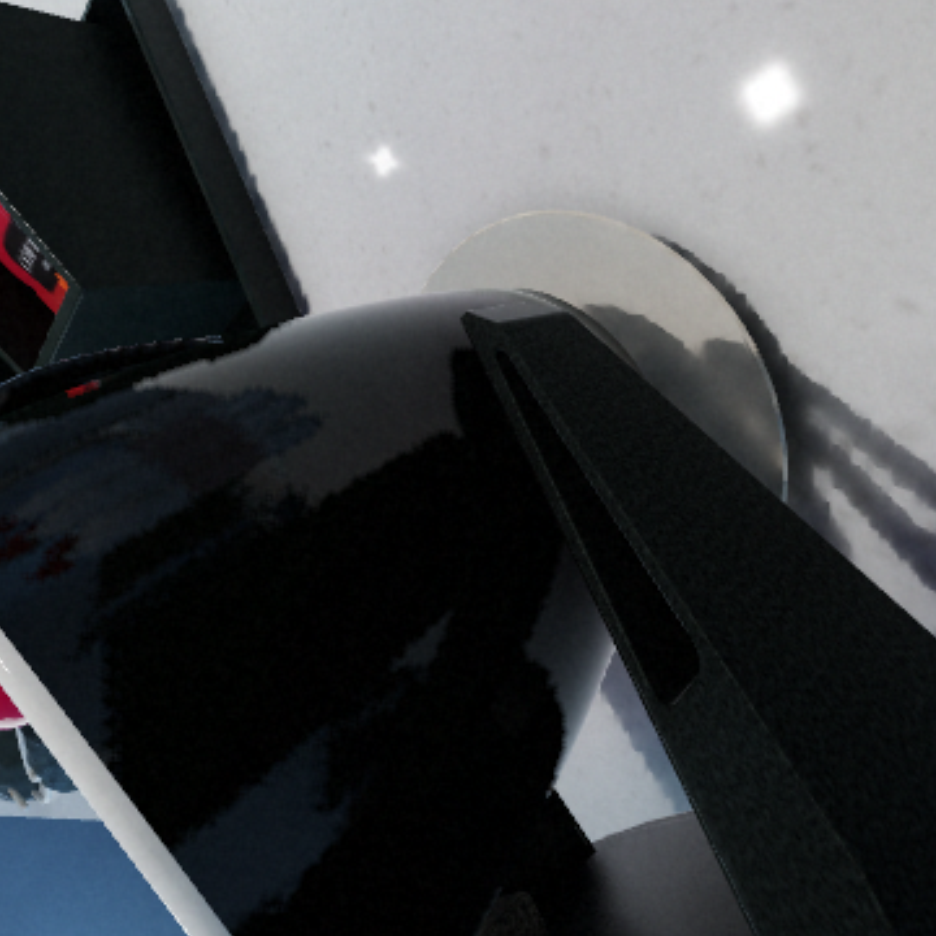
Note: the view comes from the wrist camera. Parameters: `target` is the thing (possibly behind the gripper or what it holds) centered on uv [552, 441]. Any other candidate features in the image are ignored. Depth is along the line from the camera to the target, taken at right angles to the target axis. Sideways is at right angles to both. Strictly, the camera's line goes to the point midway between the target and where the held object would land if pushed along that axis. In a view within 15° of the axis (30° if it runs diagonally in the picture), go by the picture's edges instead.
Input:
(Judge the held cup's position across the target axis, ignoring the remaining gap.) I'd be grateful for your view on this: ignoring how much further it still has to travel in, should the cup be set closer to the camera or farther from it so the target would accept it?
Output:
farther
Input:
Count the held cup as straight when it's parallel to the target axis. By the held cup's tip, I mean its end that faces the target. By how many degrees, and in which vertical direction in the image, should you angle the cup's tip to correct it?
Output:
11° down
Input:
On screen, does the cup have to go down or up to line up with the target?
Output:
Down
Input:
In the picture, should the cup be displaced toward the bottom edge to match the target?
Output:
Yes
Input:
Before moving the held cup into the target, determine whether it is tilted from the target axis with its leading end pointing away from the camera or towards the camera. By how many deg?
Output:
9° towards
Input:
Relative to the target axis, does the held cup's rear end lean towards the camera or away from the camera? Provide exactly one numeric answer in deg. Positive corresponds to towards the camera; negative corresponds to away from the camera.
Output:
-9
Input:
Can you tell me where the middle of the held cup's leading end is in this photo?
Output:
(540, 417)
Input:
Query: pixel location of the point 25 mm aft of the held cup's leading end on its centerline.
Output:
(470, 477)
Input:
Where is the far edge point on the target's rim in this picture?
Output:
(427, 502)
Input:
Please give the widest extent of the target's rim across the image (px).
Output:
437
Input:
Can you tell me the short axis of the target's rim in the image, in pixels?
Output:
346
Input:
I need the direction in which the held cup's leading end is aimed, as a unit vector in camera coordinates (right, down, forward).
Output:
[0.54, -0.40, 0.74]
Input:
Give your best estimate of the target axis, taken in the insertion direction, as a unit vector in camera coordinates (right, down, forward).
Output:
[0.53, -0.18, 0.83]
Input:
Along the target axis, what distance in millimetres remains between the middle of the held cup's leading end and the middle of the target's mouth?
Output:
13.0 mm
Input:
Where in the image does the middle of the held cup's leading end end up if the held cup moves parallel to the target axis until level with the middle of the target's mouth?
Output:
(570, 403)
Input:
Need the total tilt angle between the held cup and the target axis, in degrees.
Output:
14
